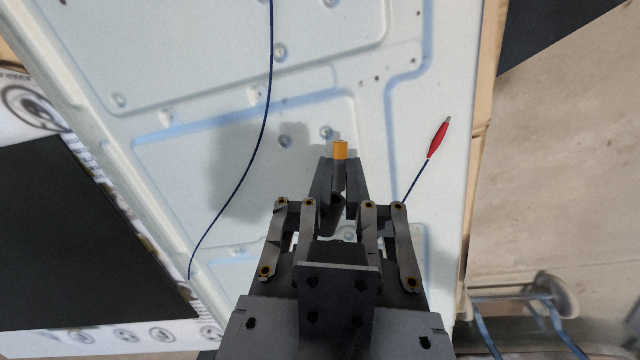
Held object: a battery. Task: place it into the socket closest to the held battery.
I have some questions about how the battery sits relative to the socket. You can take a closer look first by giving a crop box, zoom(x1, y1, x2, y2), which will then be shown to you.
zoom(300, 120, 400, 220)
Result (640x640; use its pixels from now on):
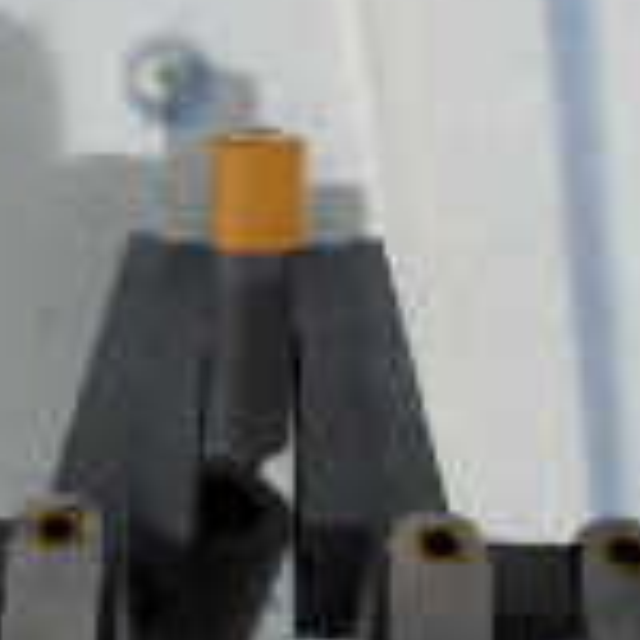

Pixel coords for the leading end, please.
(247, 448)

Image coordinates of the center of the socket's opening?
(213, 498)

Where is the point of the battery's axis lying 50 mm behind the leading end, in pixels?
(259, 129)

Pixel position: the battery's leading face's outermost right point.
(291, 451)

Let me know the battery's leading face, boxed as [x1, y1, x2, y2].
[202, 432, 291, 464]

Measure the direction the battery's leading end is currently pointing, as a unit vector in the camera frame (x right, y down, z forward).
[-0.01, 0.95, 0.32]

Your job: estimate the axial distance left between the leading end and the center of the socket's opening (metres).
0.005 m

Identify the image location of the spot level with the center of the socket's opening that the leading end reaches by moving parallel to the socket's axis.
(238, 472)

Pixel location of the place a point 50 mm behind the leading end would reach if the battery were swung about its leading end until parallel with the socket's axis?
(351, 150)

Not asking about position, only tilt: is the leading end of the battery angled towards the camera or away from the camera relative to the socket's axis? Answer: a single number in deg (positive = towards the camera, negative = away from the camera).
+4

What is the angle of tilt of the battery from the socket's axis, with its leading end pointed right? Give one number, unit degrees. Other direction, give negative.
+16

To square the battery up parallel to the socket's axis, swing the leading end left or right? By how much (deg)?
Left, 16 degrees

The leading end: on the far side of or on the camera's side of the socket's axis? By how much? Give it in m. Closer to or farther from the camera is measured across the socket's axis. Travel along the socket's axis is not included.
Far side, 0.011 m
